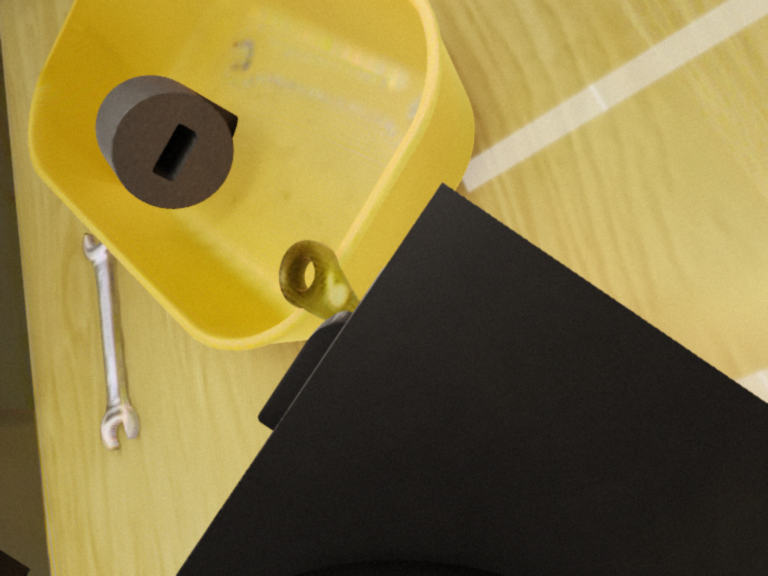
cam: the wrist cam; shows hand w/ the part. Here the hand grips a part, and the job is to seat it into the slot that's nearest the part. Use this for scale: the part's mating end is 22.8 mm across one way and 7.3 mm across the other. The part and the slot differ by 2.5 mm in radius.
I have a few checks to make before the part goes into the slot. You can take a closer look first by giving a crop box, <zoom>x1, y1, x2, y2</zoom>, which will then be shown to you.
<zoom>110, 80, 370, 340</zoom>
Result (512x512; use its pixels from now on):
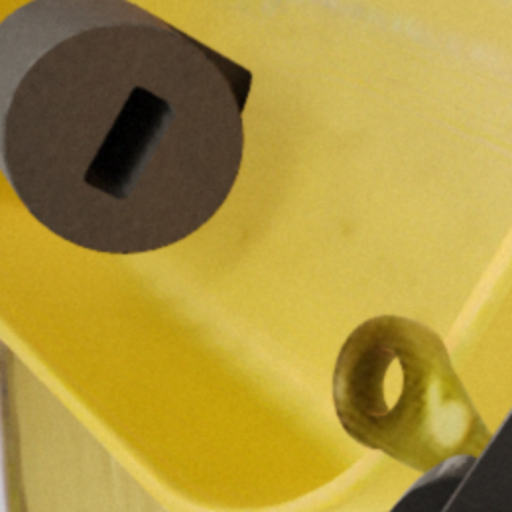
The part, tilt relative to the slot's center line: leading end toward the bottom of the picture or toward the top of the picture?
up
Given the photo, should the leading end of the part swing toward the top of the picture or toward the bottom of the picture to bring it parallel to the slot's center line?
down
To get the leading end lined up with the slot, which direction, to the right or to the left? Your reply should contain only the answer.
left
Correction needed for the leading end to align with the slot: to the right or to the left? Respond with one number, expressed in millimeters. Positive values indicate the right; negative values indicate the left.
-3.1
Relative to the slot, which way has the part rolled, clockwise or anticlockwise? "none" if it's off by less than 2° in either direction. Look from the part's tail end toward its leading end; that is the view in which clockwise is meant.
anticlockwise
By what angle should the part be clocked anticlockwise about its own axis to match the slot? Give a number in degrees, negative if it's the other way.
-8.7
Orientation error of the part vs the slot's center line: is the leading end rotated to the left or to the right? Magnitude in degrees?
6.6° left
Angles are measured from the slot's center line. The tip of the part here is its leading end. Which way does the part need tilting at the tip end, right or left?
Right
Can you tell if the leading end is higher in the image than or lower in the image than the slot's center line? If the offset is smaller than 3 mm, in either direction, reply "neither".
neither
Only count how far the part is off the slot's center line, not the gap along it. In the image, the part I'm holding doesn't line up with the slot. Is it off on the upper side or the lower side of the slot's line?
upper
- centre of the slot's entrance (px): (130, 144)
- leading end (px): (354, 346)
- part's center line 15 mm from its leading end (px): (404, 395)
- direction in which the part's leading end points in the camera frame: [-0.64, -0.57, 0.52]
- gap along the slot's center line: 123.1 mm
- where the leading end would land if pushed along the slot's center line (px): (141, 136)
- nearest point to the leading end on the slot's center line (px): (339, 359)
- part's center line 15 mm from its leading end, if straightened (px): (394, 386)
